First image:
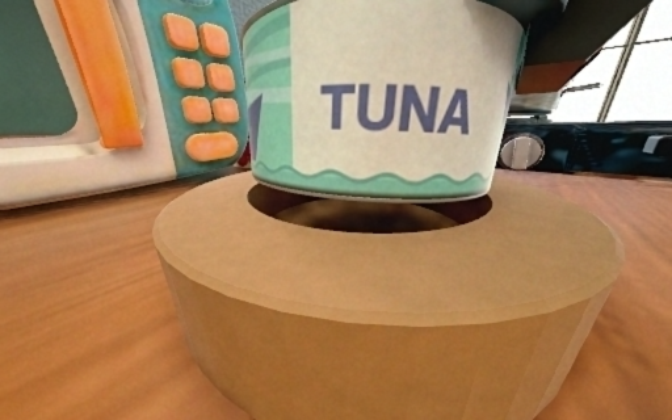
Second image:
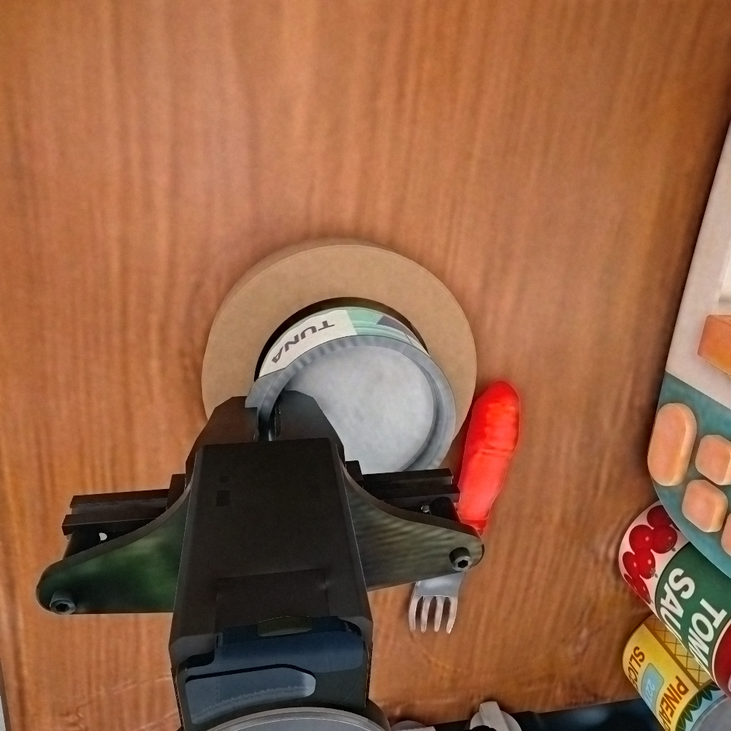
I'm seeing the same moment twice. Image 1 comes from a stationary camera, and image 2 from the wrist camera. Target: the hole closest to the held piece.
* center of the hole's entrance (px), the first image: (362, 185)
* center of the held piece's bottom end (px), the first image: (364, 177)
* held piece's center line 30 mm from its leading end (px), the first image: (371, 68)
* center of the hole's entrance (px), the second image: (345, 385)
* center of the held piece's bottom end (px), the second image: (345, 387)
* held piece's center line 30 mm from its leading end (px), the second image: (359, 426)
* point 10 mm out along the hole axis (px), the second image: (349, 395)
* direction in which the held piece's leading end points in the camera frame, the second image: [-0.19, -0.40, 0.90]
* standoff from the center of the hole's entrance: 2.4 mm
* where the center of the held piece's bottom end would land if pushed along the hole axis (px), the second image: (344, 385)
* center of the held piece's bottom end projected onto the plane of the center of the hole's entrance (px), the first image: (364, 185)
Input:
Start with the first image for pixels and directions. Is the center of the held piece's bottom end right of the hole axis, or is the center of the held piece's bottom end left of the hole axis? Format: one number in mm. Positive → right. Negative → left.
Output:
+0.4
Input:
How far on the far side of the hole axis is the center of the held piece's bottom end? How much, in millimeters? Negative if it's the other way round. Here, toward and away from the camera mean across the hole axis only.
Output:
-0.2
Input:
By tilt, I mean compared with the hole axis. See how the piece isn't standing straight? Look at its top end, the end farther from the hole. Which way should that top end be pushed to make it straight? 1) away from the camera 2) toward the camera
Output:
2
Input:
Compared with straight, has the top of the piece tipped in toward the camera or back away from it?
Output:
It has tipped 3 degrees back away from the camera.
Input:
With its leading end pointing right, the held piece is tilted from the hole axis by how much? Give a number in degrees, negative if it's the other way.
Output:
-1
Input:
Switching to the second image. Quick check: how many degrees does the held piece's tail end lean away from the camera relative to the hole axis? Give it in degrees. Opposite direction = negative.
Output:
+3
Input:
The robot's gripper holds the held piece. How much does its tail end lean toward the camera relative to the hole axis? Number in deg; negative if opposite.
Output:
-3
